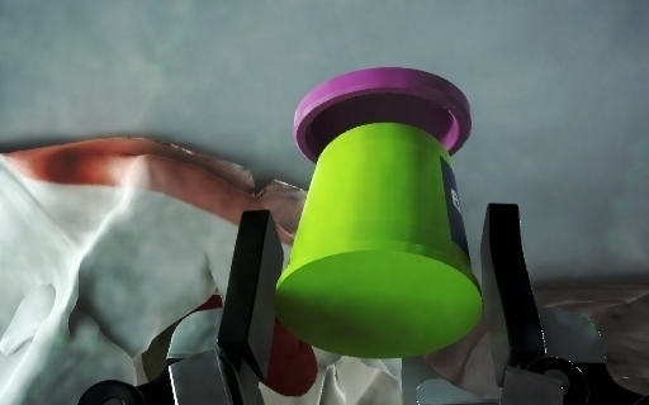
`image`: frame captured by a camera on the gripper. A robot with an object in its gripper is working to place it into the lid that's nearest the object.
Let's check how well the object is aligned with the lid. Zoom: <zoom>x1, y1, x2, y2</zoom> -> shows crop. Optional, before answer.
<zoom>180, 45, 540, 405</zoom>
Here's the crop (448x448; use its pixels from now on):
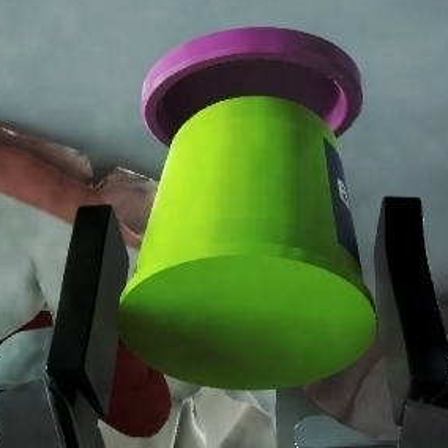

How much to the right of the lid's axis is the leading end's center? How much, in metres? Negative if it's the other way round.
0.000

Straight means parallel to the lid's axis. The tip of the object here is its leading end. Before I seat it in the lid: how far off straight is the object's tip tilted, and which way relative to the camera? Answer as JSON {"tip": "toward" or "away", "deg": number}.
{"tip": "away", "deg": 16}

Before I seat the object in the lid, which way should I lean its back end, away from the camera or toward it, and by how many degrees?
Away from the camera, by 16 degrees.

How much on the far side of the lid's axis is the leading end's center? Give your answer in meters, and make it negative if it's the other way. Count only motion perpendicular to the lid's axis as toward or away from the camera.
0.000

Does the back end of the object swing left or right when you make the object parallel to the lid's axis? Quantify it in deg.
right, 1°
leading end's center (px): (253, 154)
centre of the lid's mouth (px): (250, 114)
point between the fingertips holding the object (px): (244, 214)
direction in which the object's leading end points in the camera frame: [0.07, -0.73, 0.68]
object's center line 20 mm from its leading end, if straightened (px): (256, 235)
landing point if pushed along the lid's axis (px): (251, 115)
